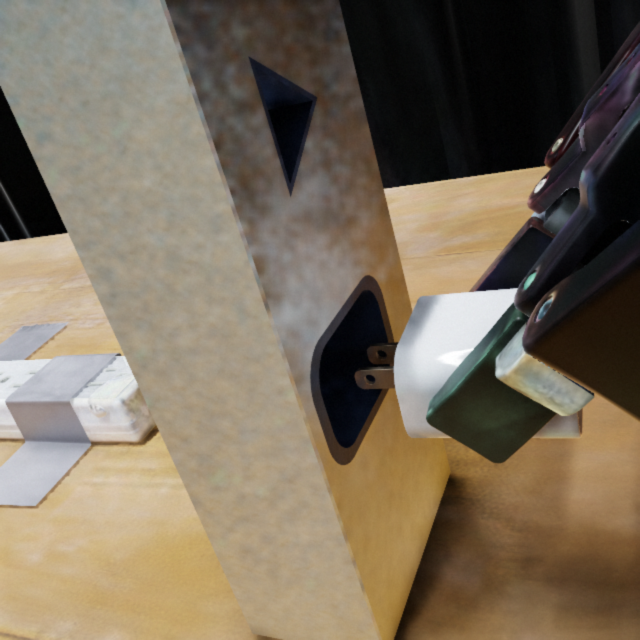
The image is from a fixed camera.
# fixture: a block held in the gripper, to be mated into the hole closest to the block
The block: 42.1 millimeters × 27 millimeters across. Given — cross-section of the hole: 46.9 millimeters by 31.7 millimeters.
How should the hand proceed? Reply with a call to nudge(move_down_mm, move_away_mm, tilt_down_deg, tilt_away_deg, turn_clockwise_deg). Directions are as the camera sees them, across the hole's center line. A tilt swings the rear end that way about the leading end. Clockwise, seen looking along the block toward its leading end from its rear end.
nudge(-0.3, -0.3, 2, -3, -1)
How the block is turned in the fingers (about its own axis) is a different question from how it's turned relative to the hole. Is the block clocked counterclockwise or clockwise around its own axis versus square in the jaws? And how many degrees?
clockwise, 1 degree
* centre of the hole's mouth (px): (358, 365)
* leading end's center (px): (362, 366)
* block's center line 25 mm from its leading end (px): (449, 362)
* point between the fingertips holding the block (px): (468, 382)
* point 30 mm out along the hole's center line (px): (462, 364)
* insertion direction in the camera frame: [-0.89, 0.04, 0.46]
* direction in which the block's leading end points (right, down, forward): [-0.91, 0.07, 0.40]
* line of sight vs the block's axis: 70 degrees
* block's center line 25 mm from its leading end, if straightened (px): (448, 365)
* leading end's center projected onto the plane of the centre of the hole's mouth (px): (358, 366)
